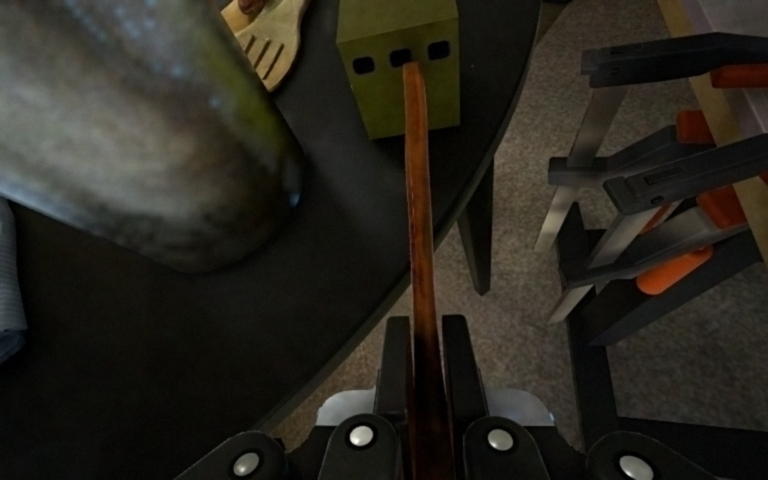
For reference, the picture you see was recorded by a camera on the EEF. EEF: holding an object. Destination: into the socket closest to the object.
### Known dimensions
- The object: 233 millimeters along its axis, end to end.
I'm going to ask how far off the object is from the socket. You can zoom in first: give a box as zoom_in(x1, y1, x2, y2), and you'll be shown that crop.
zoom_in(350, 10, 460, 120)
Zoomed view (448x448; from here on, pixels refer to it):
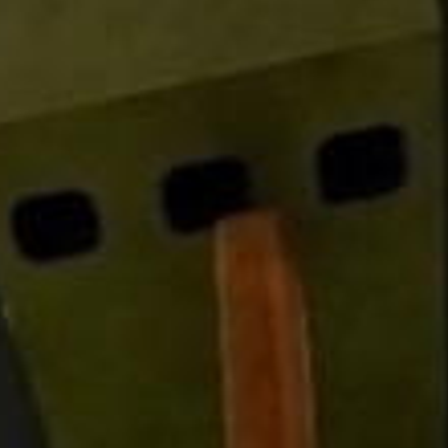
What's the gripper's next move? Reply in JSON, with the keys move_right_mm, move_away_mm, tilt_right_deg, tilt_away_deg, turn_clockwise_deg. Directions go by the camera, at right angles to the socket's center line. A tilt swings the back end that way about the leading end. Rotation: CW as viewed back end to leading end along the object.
{"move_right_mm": -5.6, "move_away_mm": 0.8, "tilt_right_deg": 1, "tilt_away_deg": -1, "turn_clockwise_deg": 0}
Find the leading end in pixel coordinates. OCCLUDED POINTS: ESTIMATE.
(253, 231)
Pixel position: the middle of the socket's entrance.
(205, 196)
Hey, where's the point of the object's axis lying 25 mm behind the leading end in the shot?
(262, 376)
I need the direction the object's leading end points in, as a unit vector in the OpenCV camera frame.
[0.00, -0.89, 0.46]
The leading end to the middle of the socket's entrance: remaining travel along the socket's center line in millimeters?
8.9 mm
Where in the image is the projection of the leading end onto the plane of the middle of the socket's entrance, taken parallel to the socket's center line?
(250, 185)
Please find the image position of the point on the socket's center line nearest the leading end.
(208, 242)
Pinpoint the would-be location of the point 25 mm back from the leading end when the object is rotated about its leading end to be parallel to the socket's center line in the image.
(264, 373)
